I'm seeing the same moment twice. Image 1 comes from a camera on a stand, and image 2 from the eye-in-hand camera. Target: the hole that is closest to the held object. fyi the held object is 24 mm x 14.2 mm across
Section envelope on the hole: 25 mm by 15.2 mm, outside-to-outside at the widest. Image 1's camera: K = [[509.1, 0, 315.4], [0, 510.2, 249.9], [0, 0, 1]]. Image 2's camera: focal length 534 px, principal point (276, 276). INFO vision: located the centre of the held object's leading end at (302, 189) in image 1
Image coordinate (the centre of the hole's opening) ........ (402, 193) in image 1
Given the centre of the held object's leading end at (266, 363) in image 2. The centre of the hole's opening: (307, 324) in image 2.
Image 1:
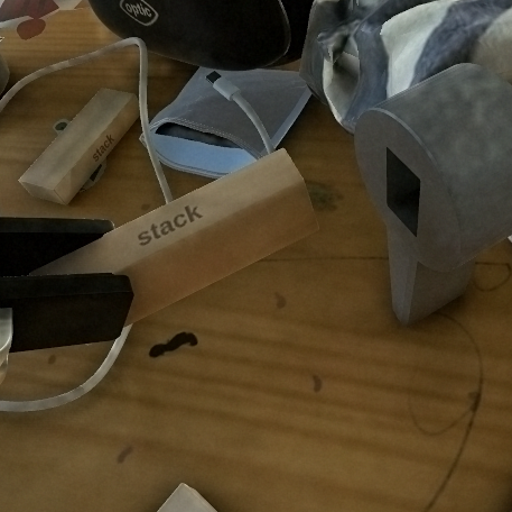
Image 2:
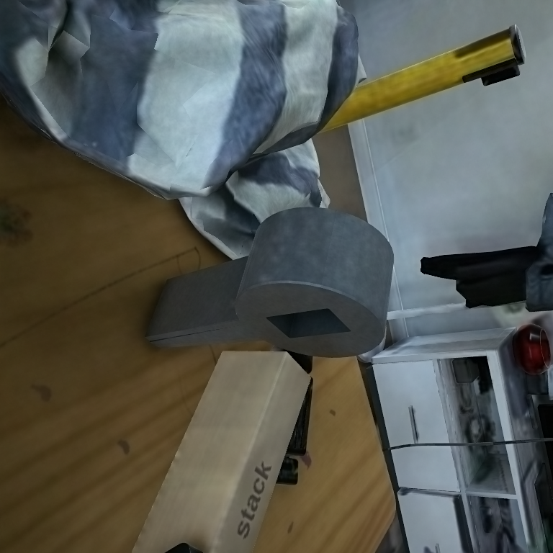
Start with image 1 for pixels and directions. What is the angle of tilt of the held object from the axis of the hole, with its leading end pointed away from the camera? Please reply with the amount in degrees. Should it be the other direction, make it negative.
-7
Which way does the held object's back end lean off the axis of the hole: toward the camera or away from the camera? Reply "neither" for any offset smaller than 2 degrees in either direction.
away
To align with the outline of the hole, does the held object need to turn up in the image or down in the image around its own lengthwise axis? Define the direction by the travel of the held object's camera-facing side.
up
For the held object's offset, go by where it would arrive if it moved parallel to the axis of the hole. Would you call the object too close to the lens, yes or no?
No
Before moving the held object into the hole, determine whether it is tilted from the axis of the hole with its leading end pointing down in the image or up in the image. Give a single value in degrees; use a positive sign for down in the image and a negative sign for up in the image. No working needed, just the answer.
2
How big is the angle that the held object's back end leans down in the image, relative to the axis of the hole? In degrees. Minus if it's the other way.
-2
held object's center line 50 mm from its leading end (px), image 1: (143, 268)
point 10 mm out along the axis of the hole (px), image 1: (372, 210)
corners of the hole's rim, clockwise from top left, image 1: (386, 146), (420, 180), (416, 237), (386, 205)
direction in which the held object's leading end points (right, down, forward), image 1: [0.89, -0.45, 0.08]
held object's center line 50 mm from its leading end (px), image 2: (194, 544)
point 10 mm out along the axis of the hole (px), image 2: (302, 351)
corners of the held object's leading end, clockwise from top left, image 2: (221, 349), (287, 350), (312, 377), (247, 374)
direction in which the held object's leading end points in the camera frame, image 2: [0.33, -0.78, 0.53]
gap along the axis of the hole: 22.5 mm
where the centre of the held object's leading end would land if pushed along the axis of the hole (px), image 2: (282, 297)
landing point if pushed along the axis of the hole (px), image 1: (368, 155)
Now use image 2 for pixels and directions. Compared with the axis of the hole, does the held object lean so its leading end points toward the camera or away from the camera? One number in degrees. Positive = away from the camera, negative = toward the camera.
1
